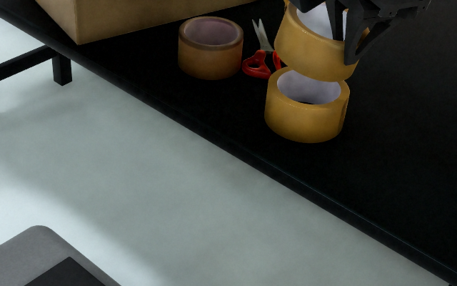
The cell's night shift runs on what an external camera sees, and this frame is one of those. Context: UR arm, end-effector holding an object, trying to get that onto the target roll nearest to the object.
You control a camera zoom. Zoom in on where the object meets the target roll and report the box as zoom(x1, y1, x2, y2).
zoom(240, 0, 390, 150)
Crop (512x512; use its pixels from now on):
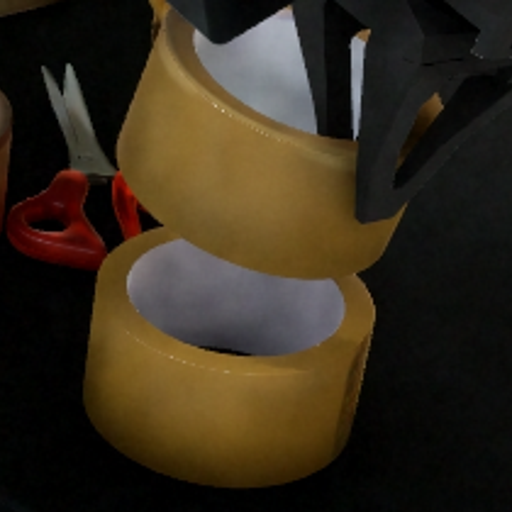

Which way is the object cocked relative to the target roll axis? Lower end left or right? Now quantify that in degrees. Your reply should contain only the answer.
12 deg left

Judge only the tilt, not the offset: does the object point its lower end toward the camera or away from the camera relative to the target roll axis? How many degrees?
1 deg away
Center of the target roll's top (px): (235, 294)
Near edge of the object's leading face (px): (238, 267)
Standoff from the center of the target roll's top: 41.4 mm
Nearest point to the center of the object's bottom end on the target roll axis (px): (253, 189)
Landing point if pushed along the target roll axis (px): (234, 294)
